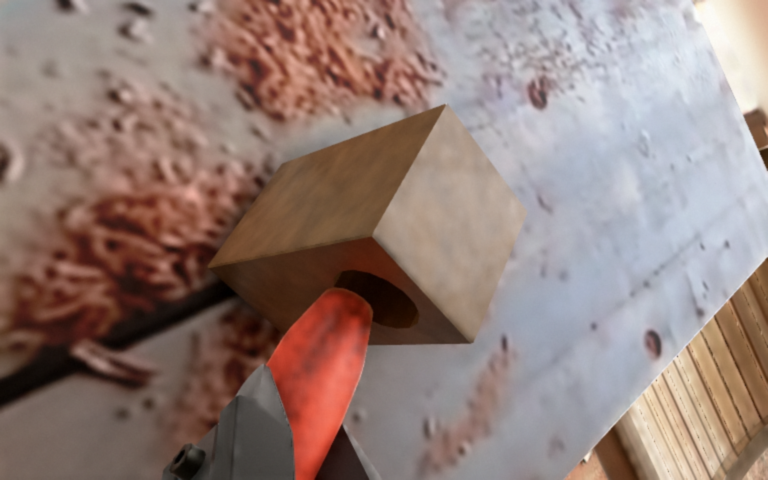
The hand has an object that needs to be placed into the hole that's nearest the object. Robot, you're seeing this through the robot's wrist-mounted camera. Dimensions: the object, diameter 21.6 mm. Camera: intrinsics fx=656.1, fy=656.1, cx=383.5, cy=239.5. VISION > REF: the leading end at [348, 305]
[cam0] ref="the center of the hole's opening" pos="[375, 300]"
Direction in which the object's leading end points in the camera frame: [0.36, -0.72, 0.59]

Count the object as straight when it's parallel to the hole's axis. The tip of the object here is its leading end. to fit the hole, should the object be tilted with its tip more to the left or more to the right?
right

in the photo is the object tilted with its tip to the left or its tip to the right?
left
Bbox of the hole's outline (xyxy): [333, 270, 419, 328]
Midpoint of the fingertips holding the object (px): [297, 393]
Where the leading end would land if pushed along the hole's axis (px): [354, 292]
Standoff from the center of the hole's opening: 4 mm
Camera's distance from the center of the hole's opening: 16.9 cm

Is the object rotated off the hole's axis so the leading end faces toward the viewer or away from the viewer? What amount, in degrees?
Away, 4 degrees

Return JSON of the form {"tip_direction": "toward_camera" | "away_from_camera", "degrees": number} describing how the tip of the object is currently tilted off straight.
{"tip_direction": "away_from_camera", "degrees": 4}
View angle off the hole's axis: 63 degrees

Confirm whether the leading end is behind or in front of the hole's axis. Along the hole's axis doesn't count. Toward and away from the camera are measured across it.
Behind
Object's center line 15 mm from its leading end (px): [323, 353]
